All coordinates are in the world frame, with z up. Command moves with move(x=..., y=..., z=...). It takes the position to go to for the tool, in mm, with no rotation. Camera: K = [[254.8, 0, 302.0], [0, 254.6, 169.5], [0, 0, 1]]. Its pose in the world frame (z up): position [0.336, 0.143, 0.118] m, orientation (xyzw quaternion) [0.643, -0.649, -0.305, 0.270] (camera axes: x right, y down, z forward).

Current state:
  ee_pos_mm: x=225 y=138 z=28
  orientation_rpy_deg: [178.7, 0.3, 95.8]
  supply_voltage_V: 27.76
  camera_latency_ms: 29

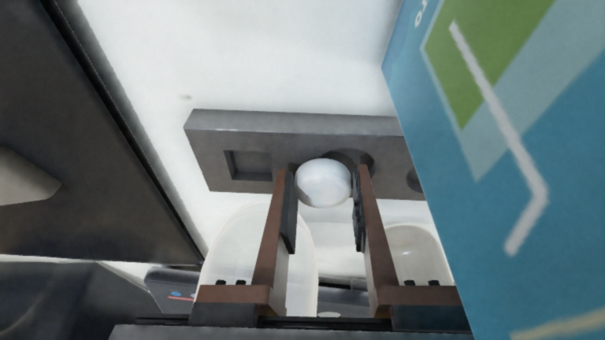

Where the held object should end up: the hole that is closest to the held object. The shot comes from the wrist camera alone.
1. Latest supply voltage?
27.76 V

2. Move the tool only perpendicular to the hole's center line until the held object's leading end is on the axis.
move(x=225, y=125, z=28)
